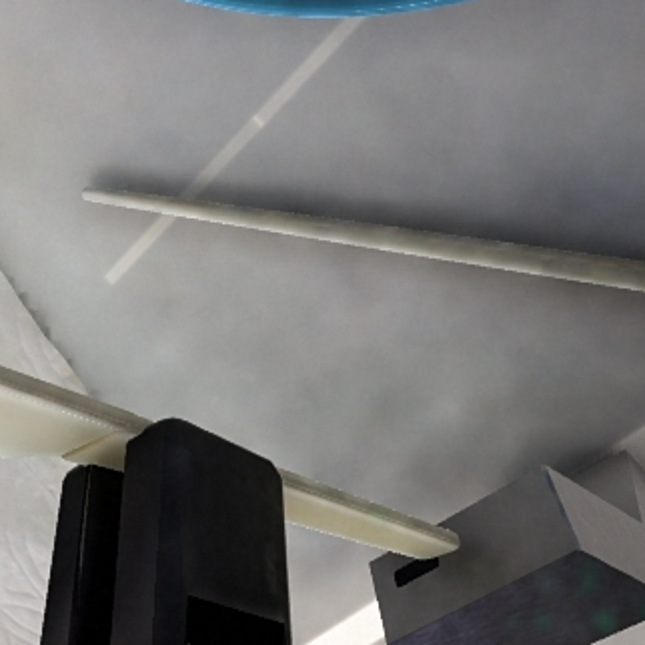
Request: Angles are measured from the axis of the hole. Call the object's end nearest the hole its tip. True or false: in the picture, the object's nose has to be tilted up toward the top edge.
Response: False
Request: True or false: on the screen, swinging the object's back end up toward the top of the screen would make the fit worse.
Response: False
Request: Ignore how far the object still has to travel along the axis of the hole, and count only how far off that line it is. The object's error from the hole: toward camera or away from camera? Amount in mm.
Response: Toward camera, 5.0 mm.
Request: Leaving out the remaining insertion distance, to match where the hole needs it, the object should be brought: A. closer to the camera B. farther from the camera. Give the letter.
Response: B
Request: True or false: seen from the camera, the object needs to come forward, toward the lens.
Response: False
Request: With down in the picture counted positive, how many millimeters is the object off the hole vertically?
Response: -5.5 mm
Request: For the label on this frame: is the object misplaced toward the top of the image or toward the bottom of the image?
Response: Top
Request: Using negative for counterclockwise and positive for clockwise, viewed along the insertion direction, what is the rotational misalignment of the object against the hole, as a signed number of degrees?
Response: +6.3°
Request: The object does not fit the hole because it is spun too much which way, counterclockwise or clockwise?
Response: clockwise
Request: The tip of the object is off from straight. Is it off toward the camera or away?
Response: away
